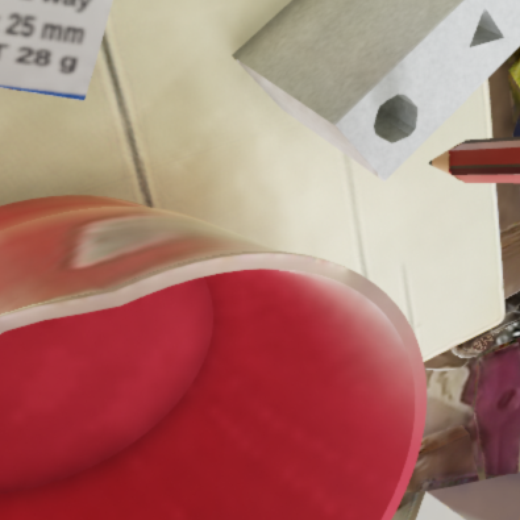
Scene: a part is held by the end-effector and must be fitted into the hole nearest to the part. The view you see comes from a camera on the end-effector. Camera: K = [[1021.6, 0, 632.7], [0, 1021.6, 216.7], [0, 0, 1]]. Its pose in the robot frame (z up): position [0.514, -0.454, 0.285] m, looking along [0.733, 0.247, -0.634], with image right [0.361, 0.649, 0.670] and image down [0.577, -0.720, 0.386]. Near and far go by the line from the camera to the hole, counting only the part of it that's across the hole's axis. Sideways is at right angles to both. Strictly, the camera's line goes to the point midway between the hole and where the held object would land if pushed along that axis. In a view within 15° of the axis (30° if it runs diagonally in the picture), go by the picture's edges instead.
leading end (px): [429, 163]
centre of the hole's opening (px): [396, 119]
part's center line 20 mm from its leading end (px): [477, 161]
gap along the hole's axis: 17.3 mm
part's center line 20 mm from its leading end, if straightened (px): [487, 200]
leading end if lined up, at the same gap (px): [441, 147]

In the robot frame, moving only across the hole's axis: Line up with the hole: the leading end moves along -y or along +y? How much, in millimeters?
3.9 mm +y

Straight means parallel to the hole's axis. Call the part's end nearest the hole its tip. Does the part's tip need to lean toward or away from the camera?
It needs to lean toward the camera.

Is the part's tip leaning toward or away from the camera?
It's leaning away from the camera.

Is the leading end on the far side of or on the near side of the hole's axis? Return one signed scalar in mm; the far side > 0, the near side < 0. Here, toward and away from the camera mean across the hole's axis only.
-0.3

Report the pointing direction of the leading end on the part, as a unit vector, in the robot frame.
[0.35, -0.18, -0.92]

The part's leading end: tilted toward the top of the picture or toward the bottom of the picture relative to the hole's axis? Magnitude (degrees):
15 deg down

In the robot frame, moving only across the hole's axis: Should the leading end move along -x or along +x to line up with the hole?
-x
